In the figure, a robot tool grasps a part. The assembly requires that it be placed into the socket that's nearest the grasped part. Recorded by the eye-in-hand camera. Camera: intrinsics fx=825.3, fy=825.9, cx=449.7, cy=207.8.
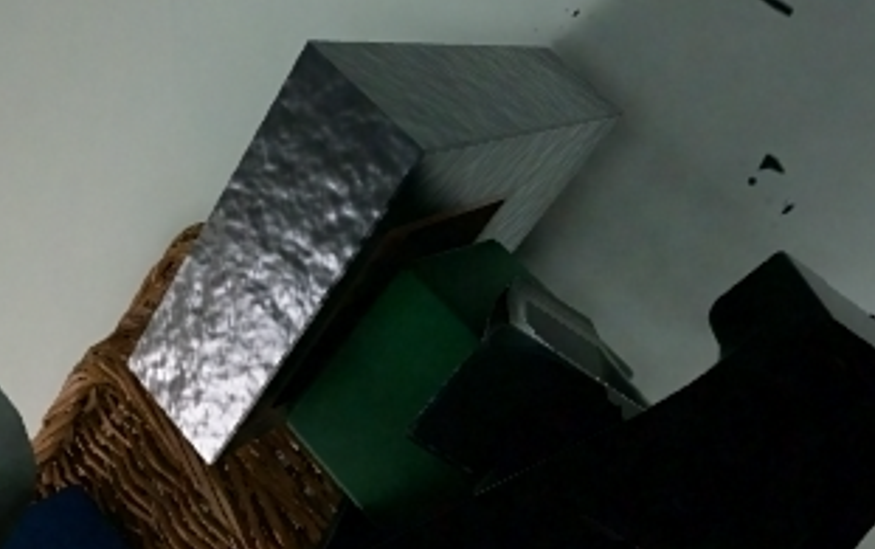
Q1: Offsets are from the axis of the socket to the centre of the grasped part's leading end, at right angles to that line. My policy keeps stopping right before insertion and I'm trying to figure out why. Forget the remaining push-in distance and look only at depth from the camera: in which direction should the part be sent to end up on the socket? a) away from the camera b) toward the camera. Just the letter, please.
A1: b

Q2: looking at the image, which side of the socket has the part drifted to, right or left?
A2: left
